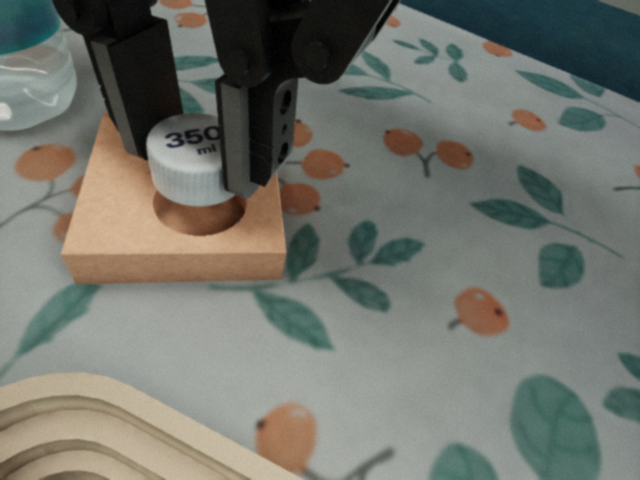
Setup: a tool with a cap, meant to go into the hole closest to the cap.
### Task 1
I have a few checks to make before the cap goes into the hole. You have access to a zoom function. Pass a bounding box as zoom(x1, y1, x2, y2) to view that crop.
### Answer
zoom(130, 140, 290, 300)
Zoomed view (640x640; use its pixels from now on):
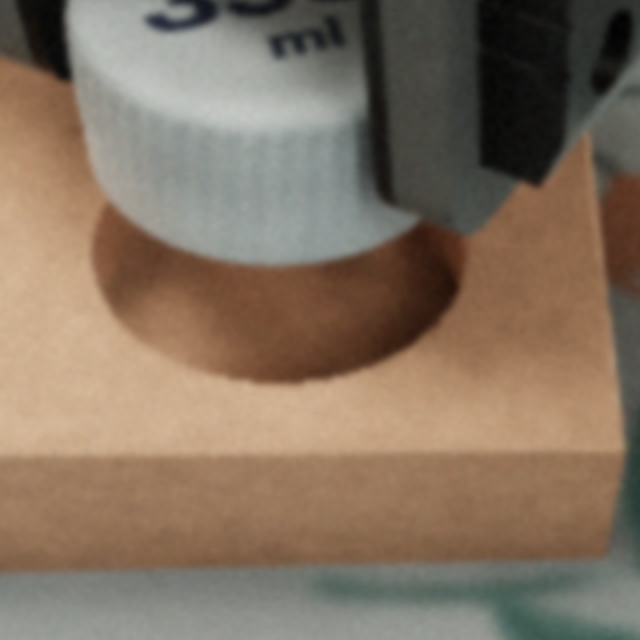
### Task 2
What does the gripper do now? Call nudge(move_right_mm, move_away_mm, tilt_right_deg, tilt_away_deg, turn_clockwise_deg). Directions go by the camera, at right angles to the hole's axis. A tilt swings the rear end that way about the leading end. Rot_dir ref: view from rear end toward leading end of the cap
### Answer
nudge(-0.2, 0.5, 1, -1, 0)
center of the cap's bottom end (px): x=280, y=140
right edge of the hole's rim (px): x=466, y=237
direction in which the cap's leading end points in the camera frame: [-0.16, 0.64, 0.75]
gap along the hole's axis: 12.9 mm
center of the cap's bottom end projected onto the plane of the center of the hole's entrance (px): x=287, y=247
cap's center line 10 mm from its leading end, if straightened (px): x=274, y=45
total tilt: 2 degrees
